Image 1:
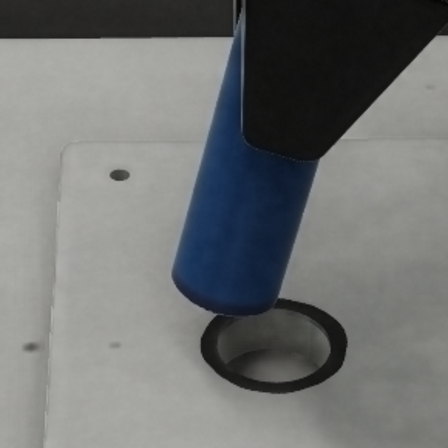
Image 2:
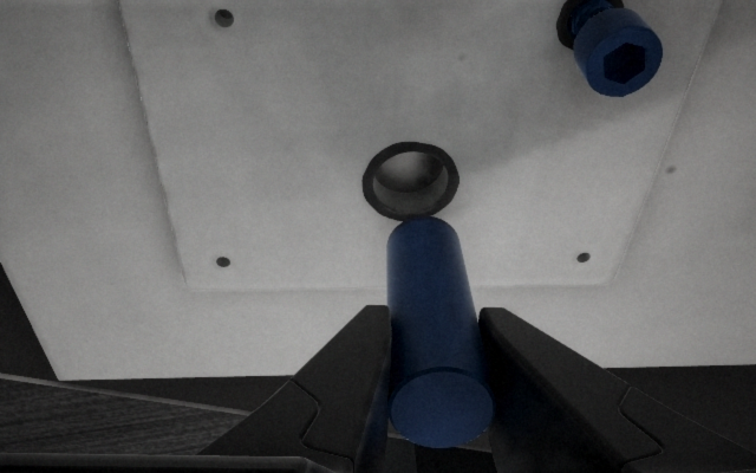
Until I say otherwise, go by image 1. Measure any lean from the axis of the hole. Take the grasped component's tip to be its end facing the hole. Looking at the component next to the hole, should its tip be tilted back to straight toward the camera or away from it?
Its tip should be tilted back away from the camera.
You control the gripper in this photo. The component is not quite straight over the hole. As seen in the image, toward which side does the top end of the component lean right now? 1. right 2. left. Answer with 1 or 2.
1
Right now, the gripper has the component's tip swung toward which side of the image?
Left
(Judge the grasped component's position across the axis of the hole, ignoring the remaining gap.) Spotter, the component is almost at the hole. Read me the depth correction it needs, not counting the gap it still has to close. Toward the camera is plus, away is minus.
-2 mm
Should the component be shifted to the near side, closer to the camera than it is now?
No
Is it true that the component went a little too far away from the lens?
No
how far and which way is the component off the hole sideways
8 mm left
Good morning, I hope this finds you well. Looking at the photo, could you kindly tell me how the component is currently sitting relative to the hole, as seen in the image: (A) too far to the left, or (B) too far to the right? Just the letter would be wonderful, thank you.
A
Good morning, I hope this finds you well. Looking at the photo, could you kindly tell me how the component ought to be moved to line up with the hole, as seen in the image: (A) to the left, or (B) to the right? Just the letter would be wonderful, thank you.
B
